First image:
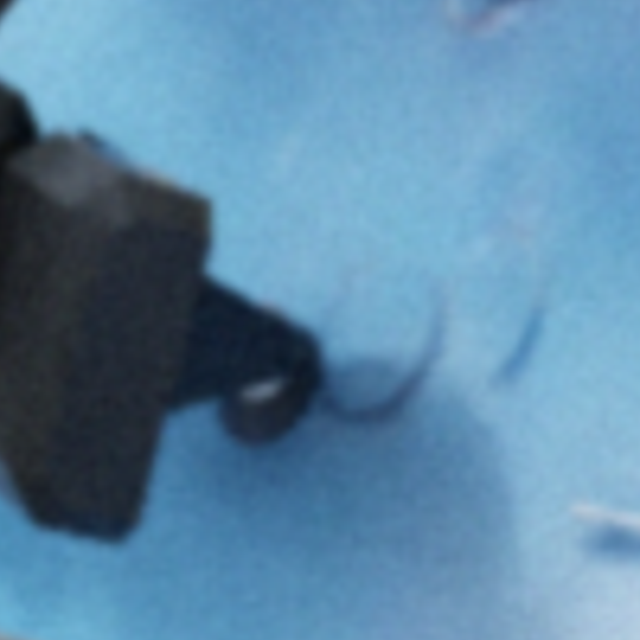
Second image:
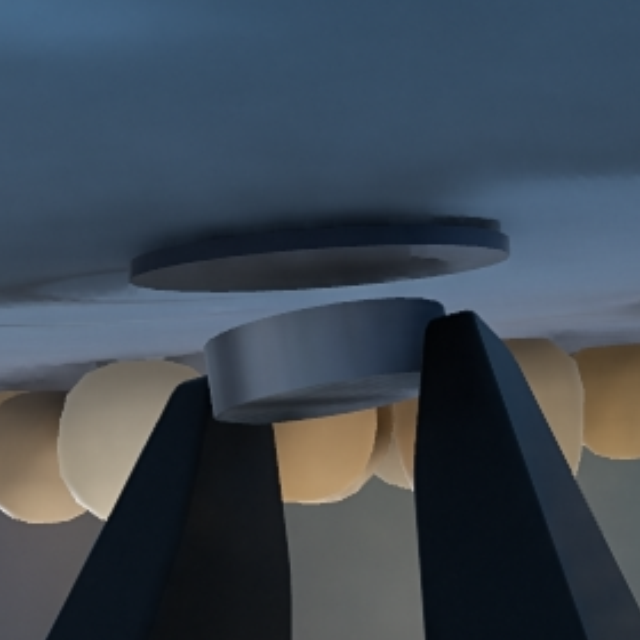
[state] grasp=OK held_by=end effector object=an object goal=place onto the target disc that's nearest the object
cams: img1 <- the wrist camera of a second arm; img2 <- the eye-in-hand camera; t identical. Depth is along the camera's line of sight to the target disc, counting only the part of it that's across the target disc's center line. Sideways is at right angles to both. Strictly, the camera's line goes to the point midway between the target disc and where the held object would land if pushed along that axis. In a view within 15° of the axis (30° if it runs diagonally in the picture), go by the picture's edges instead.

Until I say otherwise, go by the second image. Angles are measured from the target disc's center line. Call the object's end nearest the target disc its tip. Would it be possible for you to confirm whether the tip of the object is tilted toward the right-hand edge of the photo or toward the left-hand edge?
It is tilted toward the left-hand edge.
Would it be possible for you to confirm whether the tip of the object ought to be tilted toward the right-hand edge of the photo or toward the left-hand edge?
It ought to be tilted toward the right-hand edge.
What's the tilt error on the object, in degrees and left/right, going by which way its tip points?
6° left
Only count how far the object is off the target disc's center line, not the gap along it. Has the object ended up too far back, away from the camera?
Yes
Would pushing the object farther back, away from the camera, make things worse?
Yes
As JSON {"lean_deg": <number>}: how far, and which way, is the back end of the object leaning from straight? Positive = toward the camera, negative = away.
{"lean_deg": 7}
